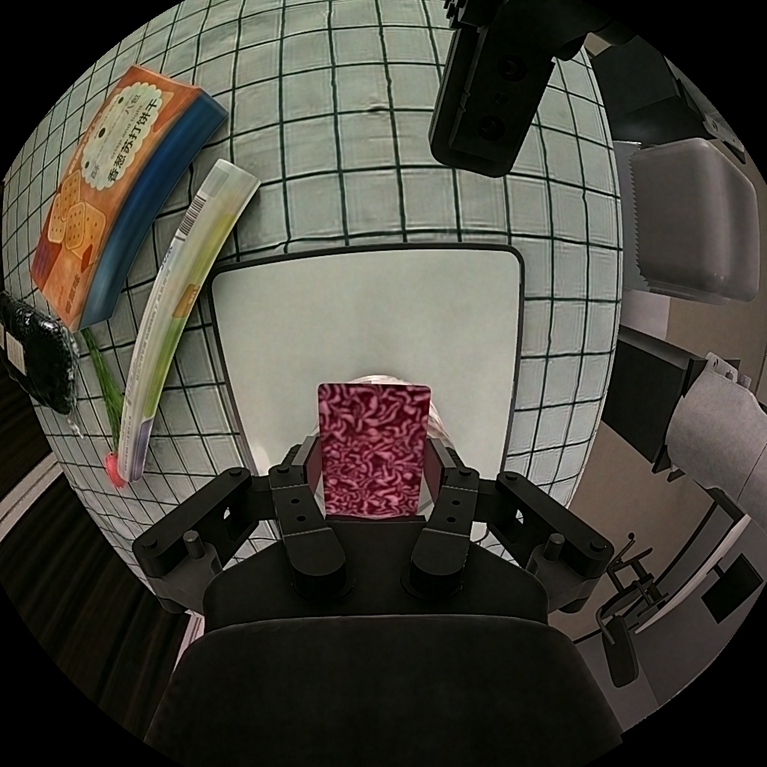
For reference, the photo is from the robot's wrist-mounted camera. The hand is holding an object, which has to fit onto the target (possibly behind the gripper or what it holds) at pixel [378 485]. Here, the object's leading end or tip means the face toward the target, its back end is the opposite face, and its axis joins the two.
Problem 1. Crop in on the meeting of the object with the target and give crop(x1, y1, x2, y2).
crop(180, 200, 600, 620)
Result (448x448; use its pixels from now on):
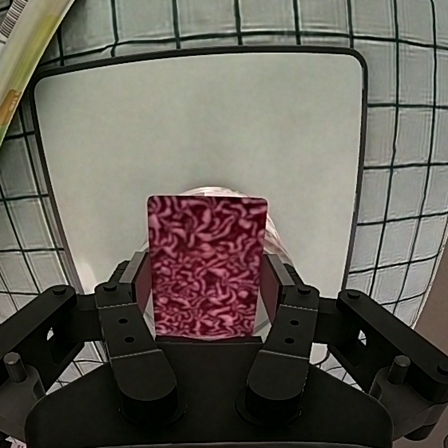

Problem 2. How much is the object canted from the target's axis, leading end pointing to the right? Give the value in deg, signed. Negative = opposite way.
0

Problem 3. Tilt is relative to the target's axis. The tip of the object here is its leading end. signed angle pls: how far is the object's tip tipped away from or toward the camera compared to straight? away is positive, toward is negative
+5°

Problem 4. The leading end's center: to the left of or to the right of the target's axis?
Left

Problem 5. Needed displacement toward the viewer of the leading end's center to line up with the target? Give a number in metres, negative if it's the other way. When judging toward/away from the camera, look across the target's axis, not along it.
-0.0244

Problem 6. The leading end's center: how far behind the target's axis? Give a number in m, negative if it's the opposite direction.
-0.0244
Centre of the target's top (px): (212, 304)
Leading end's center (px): (204, 275)
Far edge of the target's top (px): (213, 359)
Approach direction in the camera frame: [-0.04, -0.38, 0.92]
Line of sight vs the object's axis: 32 degrees
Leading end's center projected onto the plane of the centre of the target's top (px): (204, 270)
